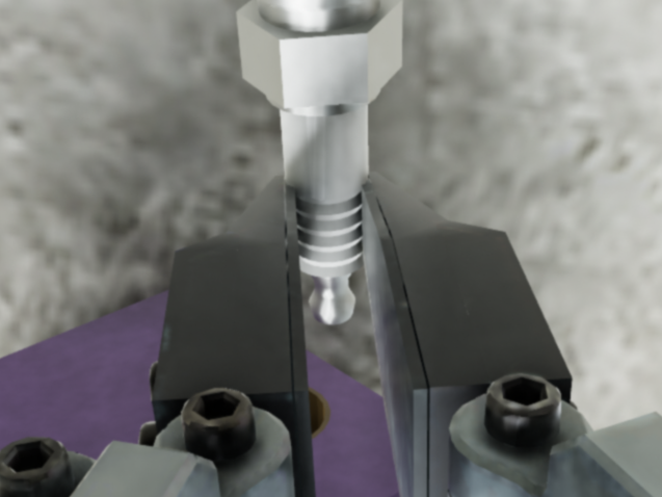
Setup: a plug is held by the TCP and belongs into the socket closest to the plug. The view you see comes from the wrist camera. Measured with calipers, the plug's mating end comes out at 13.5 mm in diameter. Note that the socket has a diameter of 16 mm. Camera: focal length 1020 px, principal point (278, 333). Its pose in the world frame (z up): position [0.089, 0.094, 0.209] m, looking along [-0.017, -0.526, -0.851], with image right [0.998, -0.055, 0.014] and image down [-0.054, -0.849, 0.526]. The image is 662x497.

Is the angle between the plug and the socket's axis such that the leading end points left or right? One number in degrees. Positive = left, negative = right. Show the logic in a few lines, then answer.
Leading end at (332, 311)
30 mm back along its center line: (324, 118)
If it were straight, that would be at (326, 102)
The difference has a component of 3.9 px left
At about 8.24 px/mm, that's 3.9 / 8.24 = 0.5 mm
Its back end leans asin(0.5 / 30) = 1° that way, so its leading end points right
=> -1

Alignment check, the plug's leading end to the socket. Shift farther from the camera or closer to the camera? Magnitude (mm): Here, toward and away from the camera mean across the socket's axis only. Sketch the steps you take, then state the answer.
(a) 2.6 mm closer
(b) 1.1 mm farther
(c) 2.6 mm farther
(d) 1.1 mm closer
Leading end at (332, 311), socket at (272, 413)
Gap along the axis ≈ 18.8 mm
Pushed straight in, it lands at (336, 421)
Its miss has a component of 10.3 px closer to the camera
Scale that way ≈ 3.99 px/mm
Offset = 10.3 / 3.99 = 2.6 mm
=> c

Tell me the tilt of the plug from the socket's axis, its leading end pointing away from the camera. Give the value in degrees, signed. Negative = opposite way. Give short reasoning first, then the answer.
Leading end at (332, 311)
30 mm back along its center line: (324, 118)
If it were straight, that would be at (326, 102)
The difference has a component of 13.1 px closer to the camera
At about 2.83 px/mm, that's 13.1 / 2.83 = 4.6 mm
Its back end leans asin(4.6 / 30) = 9° that way, so its leading end points farther from the camera
=> 9

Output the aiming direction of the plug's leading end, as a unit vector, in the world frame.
[0.02, -0.99, -0.15]

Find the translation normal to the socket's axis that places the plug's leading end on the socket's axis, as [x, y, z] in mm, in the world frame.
[-9.5, 0.0, -2.6]

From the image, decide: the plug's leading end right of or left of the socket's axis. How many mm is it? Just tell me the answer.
right, 9.5 mm

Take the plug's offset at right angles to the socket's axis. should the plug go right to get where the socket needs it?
no

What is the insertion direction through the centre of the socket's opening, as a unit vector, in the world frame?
[0.00, -1.00, 0.00]

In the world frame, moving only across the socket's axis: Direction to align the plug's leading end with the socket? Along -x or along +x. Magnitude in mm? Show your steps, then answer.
Move right ≈ -9.5 mm, along [1.00, 0.00, 0.00]
Move farther from the camera ≈ 2.6 mm, along [0.00, 0.00, -1.00]
x: -9.5 × 1.0 + 2.6 × 0.0 = -9.5 mm
=> -x, 9.5 mm

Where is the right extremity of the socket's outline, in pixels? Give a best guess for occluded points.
(325, 411)

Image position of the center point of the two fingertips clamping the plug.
(325, 189)

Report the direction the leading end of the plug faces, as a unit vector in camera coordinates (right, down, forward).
[0.07, 0.76, 0.65]

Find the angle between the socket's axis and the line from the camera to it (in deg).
54°

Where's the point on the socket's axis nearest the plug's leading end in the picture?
(264, 306)
